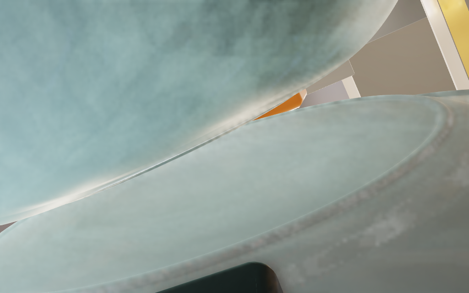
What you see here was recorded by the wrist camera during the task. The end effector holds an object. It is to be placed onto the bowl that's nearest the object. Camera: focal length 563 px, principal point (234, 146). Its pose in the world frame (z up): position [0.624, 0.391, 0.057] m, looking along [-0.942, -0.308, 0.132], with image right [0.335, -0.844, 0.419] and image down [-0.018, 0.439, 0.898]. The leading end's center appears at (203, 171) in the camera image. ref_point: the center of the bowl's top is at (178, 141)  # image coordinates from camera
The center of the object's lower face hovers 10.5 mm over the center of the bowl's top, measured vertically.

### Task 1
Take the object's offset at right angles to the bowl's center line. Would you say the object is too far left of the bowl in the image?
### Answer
No
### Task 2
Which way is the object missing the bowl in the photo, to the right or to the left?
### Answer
It's missing it to the right.
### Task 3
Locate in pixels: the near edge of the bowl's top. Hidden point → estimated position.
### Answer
(184, 157)
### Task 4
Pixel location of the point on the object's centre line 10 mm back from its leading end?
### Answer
(215, 205)
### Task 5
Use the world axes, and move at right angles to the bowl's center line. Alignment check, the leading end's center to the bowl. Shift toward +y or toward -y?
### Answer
+y
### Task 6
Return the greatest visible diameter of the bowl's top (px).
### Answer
297 px
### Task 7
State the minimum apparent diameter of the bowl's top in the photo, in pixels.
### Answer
25 px
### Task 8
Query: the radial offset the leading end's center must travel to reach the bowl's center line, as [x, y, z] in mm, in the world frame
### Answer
[2.7, 3.2, 0.0]
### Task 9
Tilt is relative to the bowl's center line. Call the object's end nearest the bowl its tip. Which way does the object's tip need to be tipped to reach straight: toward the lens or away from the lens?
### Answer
Away from the lens, by 3°.
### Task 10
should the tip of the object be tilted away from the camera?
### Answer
yes
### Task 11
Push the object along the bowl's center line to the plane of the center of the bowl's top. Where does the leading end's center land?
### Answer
(186, 136)
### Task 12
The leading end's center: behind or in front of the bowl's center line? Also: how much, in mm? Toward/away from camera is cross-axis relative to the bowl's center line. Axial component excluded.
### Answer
Can't tell exactly from this view: probably between 5.0 mm in front and 8.0 mm behind. A closer look or another angle would help.
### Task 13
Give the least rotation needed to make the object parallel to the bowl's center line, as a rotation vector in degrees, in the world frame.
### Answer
[5, 5, 0]
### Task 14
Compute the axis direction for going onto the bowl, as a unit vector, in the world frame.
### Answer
[0.00, 0.00, -1.00]
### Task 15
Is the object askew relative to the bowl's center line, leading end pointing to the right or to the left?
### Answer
right
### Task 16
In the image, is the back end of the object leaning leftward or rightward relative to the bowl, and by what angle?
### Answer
Leftward, 6°
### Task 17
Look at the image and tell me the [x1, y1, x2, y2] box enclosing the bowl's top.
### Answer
[42, 80, 310, 210]
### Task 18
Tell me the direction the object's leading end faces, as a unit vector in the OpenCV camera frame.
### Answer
[-0.32, -0.93, -0.18]
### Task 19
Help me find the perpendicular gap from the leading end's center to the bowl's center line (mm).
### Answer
4.1 mm
